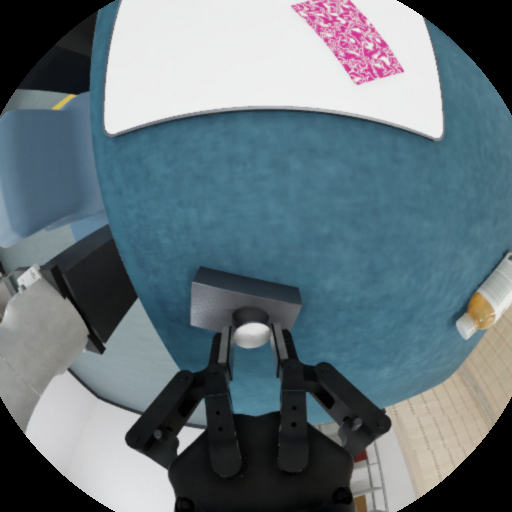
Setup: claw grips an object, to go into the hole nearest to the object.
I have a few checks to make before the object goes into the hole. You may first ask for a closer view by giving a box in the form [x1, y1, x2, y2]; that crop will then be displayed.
[190, 270, 290, 370]
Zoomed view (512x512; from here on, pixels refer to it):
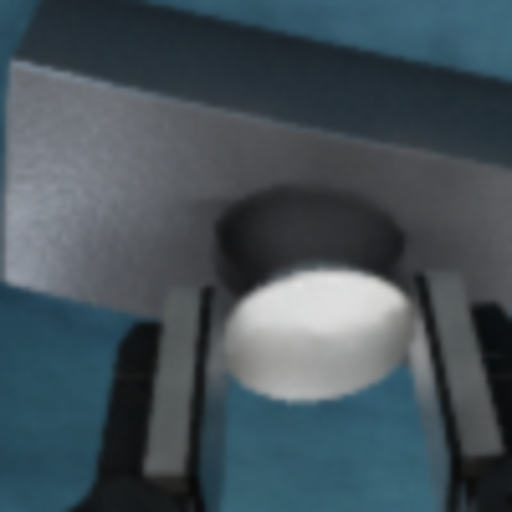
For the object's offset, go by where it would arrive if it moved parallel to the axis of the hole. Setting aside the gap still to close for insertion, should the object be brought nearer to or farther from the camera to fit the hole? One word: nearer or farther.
farther
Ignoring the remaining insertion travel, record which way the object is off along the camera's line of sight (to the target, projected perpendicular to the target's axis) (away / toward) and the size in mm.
Toward, 6 mm
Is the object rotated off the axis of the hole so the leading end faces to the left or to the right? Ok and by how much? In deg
left, 11°
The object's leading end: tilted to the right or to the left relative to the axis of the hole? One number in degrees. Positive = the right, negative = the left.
-11
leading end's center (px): (312,304)
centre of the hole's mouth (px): (308,257)
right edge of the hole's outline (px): (408,264)
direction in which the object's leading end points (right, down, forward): [-0.15, -0.45, 0.88]
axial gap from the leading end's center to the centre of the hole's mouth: 15 mm
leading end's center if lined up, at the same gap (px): (302,327)
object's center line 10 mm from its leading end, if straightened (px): (308,354)
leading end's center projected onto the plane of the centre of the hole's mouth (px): (317,234)
